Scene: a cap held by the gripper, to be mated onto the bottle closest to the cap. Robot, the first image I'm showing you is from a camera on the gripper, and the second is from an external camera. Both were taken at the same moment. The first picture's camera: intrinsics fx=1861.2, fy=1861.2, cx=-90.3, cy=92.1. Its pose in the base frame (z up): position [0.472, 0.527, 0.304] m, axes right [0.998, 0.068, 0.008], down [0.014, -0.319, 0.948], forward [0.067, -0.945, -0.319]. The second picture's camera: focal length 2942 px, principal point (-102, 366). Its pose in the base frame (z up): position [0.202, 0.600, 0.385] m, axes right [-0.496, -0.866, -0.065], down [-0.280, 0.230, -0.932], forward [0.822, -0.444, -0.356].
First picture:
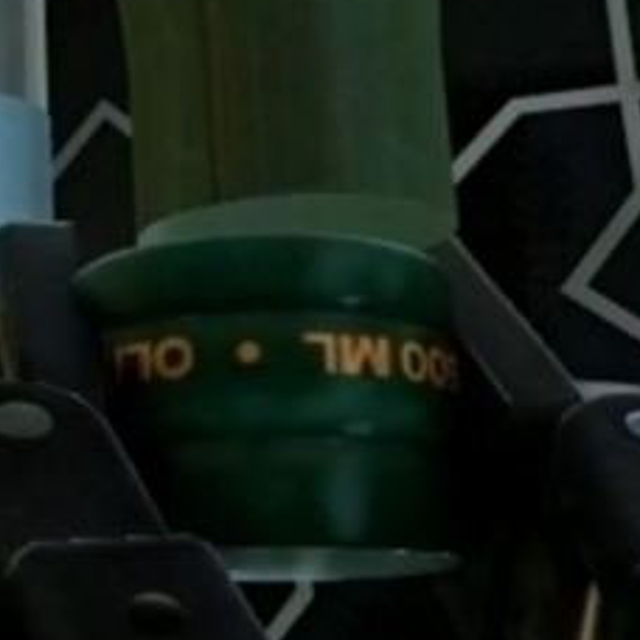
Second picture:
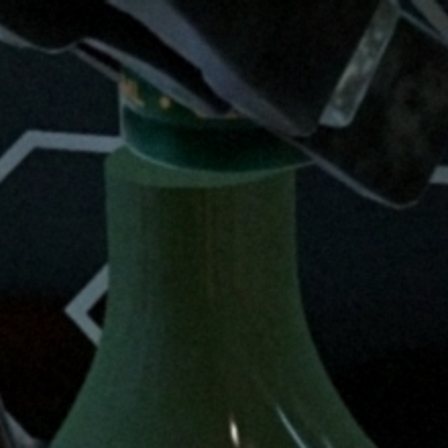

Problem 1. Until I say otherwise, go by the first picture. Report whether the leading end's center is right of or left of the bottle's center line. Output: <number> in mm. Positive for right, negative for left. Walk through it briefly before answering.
Leading end at (254, 276), bottle at (295, 235)
Gap along the axis ≈ 2.2 mm
Pushed straight on, it lands at (253, 250)
Its miss has a component of 43.2 px left
Scale that way ≈ 12.53 px/mm
Offset = 43.2 / 12.53 = 3.4 mm
Final answer: -3.4

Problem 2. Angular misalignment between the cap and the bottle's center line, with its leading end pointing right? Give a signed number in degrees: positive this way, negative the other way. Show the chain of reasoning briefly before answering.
Leading end at (254, 276)
20 mm back along its center line: (267, 525)
If it were straight, that would be at (271, 525)
The difference has a component of 4.7 px left
At about 12.92 px/mm, that's 4.7 / 12.92 = 0.4 mm
Its tail end leans asin(0.4 / 20) = 1° that way, so its leading end points right
Final answer: 1

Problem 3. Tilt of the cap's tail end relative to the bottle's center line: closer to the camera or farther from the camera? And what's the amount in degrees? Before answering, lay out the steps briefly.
If it were straight, the cap would be seen about 77° from end-on
It's seen about 77° from end-on
Its tail end leans 77 - 77 = 0°
Final answer: 0°

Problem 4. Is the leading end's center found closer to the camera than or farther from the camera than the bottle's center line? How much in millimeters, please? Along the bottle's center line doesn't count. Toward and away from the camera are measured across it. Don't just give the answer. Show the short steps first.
The first picture: leading end at (254, 276), bottle at (295, 235)
The second picture: leading end at (239, 139), bottle at (199, 159)
Let g be the gap along the axis, d the offset away from the first picture's camera, and s the offset to the right in the first picture
s ≈ -3.4 mm
In the first picture it looks 3.1 mm out along the axis: 0.97 g + 0.24 d = 3.1
In the second picture it looks 5.4 mm across the axis (right is positive): 0.64 d - 0.77 s = 5.4
Solving: g = 2.1 mm, d = 4.3 mm
Final answer: Farther, 4.3 mm
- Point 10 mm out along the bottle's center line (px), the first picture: (304, 360)
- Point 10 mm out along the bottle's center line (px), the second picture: (196, 86)
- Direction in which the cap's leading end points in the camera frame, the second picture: [0.06, 0.93, 0.37]
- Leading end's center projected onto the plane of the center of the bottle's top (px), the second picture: (239, 155)
